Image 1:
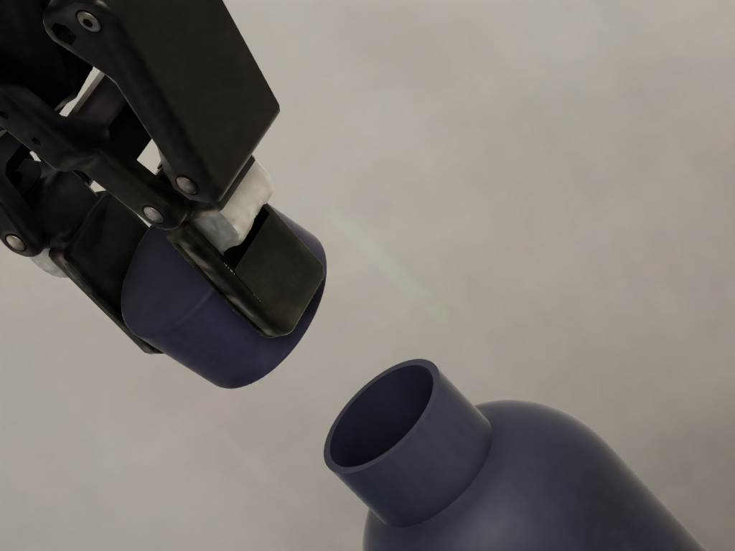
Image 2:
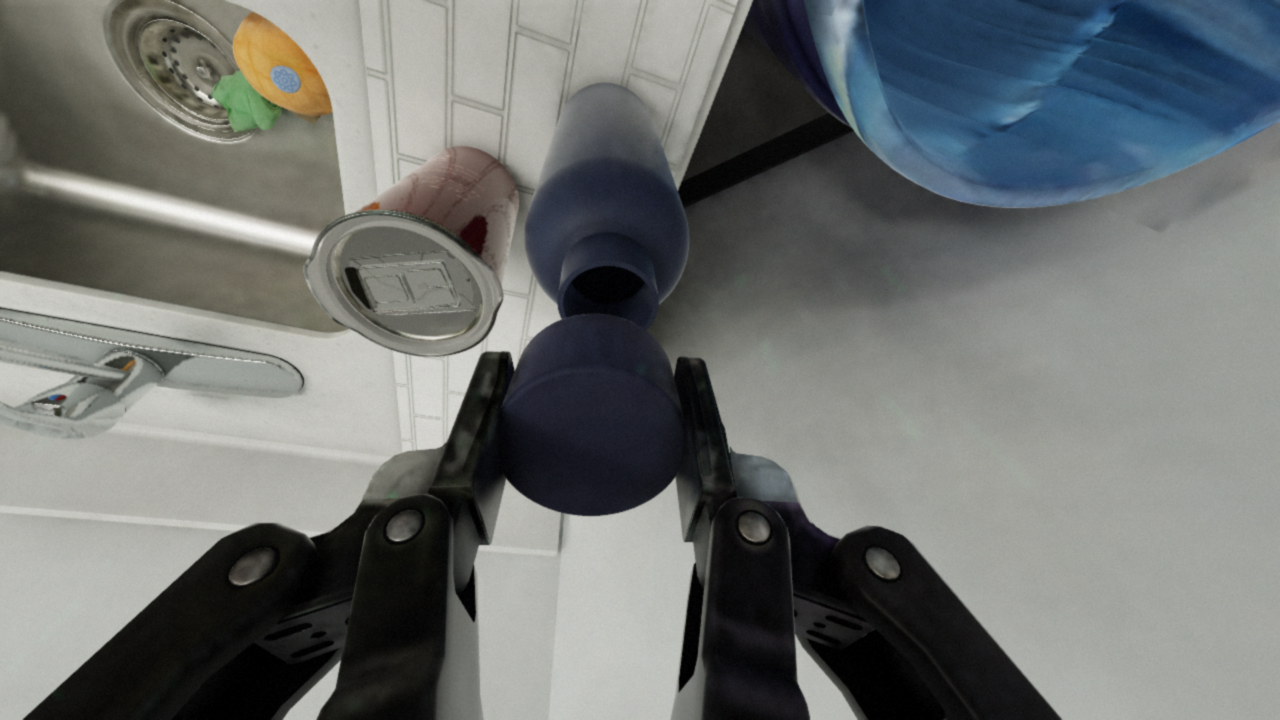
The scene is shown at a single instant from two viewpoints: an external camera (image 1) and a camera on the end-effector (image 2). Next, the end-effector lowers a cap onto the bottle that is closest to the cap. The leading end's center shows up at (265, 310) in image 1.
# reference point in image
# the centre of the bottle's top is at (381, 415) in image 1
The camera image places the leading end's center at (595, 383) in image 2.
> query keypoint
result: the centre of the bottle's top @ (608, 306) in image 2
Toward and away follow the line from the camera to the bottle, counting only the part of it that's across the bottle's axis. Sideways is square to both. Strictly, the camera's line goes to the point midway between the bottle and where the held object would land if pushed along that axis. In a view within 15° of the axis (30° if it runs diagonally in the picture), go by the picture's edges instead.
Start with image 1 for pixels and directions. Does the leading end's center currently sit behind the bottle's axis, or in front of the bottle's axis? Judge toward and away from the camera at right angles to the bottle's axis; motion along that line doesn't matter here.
In front

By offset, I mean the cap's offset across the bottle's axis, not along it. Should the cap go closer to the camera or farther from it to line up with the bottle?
Farther

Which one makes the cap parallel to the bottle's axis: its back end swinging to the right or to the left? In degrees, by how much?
11° right

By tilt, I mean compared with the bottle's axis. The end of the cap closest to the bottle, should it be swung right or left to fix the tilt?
It should be swung left.

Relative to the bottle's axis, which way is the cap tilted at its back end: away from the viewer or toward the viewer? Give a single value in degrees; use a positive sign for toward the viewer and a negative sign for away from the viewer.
8

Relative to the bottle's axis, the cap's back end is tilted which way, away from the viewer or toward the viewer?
Toward
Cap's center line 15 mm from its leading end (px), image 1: (219, 280)
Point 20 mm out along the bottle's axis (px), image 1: (329, 362)
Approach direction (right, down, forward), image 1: [0.62, 0.66, 0.42]
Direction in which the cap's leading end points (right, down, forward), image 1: [0.70, 0.48, 0.53]
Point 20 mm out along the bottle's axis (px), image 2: (608, 341)
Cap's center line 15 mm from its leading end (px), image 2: (593, 416)
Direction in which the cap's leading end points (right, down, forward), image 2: [-0.06, -0.49, 0.87]
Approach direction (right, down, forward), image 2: [-0.06, -0.67, 0.74]
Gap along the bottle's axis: 44 mm
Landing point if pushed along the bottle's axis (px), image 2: (597, 294)
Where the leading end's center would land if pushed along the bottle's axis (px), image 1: (382, 429)
